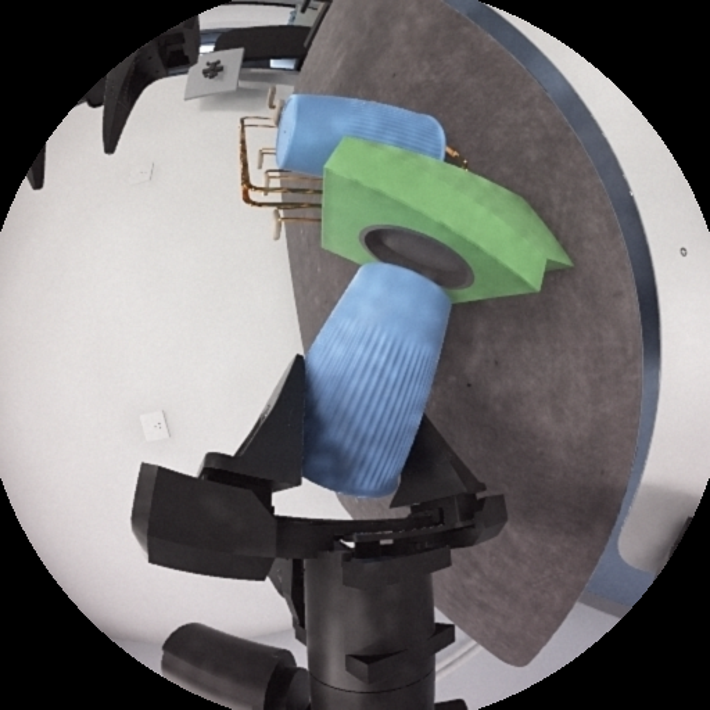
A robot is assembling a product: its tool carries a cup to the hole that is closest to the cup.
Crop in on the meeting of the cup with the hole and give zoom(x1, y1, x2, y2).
zoom(230, 190, 550, 510)
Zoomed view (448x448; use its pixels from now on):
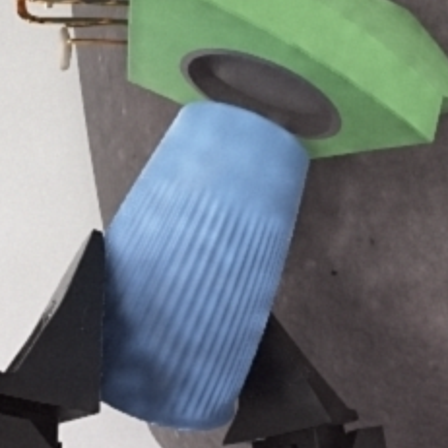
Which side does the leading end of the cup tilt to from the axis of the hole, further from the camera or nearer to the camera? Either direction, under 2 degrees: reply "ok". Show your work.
If it were straight, the cup would be seen about 75° from end-on
It's seen about 71° from end-on
Its rear end leans 75 - 71 = 4° nearer to the camera, so its leading end points further from the camera
So: Further
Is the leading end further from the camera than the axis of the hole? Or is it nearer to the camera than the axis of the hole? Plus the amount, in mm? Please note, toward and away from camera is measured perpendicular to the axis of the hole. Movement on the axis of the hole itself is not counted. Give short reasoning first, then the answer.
Leading end at (245, 136), hole at (259, 98)
Gap along the axis ≈ 15.3 mm
Pushed straight in, it lands at (258, 104)
Its miss has a component of 5.7 px further from the camera
Scale that way ≈ 0.85 px/mm
Offset = 5.7 / 0.85 = 6.7 mm
So: Further, 6.7 mm
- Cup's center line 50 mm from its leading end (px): (198, 246)
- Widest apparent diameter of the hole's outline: 156 px
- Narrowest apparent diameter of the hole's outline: 58 px
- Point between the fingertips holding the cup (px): (183, 268)
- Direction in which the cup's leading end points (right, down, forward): [0.40, -0.92, 0.02]
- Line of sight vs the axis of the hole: 68 degrees
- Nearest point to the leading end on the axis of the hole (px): (245, 131)
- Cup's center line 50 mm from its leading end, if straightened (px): (198, 246)
